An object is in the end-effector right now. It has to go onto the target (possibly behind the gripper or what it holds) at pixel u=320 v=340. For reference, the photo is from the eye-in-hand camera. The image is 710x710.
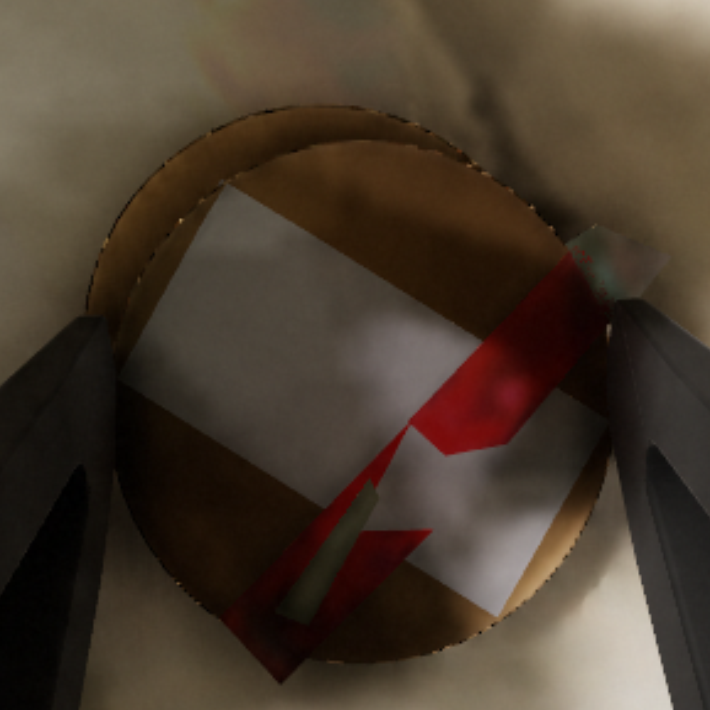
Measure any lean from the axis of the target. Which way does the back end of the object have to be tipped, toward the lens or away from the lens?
Away from the lens
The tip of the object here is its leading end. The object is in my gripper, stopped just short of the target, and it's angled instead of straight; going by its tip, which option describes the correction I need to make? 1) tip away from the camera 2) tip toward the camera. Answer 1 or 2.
2
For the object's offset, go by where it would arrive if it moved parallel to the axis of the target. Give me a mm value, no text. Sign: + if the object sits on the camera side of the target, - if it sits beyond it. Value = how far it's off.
-3.8
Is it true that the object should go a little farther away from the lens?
No
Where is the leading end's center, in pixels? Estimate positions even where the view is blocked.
(362, 391)
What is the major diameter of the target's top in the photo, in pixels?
475 px
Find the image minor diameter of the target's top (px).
463 px
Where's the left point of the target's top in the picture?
(81, 357)
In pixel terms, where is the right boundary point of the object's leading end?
(611, 373)
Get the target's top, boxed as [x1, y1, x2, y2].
[80, 103, 555, 570]
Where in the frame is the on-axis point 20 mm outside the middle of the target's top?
(320, 403)
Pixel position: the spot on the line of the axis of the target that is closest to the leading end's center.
(320, 360)
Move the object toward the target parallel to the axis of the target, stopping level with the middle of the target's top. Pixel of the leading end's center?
(360, 369)
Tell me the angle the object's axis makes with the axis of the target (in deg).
9°
